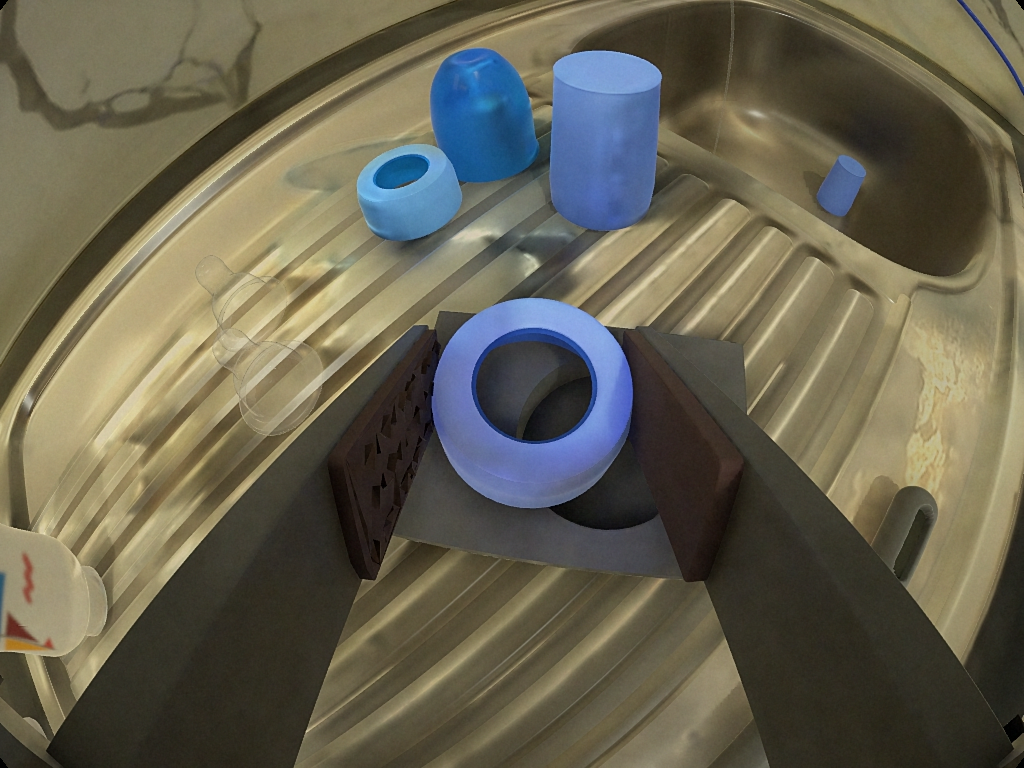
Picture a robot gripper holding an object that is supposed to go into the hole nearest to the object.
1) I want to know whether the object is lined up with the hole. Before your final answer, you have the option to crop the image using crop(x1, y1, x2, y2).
crop(230, 198, 800, 768)
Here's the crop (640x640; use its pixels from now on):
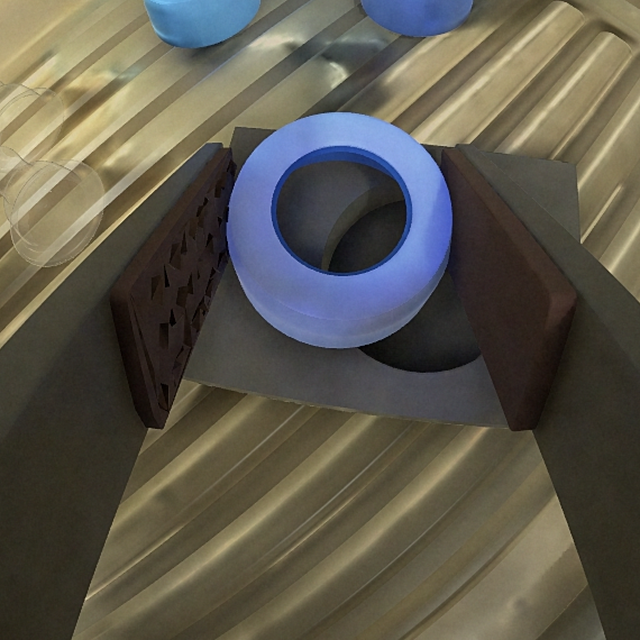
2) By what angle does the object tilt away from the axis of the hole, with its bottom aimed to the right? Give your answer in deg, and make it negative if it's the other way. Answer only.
-6
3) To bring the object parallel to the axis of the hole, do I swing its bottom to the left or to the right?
right
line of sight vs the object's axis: 18°
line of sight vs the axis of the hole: 18°
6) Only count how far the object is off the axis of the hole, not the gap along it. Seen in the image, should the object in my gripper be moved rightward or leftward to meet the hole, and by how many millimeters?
Rightward, 19.1 mm
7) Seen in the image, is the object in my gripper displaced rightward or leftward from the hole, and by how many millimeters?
Leftward, 19.1 mm
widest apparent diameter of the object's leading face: 205 px
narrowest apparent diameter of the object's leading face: 195 px
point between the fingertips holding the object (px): (339, 193)
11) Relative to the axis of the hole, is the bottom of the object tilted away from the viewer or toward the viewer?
away
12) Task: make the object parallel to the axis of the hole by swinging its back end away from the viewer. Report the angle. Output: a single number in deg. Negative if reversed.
2
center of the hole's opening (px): (425, 268)
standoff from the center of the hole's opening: 0.0033 m
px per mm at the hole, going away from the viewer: 4.4
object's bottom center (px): (338, 244)
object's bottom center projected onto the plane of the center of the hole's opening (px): (339, 249)
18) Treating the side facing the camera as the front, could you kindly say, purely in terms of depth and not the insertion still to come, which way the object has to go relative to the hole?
Toward the front
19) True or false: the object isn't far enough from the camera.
False
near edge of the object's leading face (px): (326, 348)
